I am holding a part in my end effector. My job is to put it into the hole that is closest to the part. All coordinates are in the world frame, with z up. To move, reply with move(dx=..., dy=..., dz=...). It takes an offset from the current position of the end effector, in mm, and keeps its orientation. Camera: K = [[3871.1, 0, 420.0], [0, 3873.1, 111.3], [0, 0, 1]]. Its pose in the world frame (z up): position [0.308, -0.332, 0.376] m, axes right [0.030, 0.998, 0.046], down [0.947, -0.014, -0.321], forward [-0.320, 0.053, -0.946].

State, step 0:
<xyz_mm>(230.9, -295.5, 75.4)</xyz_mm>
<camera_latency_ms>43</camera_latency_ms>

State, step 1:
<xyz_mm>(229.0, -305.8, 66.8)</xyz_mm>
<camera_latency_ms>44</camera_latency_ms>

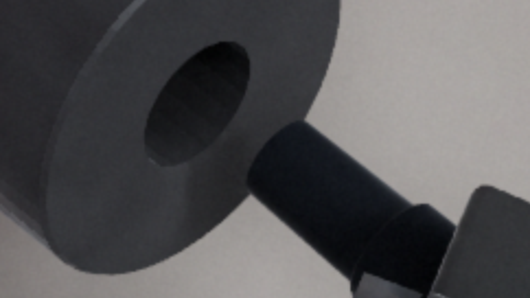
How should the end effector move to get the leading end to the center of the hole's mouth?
move(dx=-5.0, dy=-7.0, dz=-0.1)
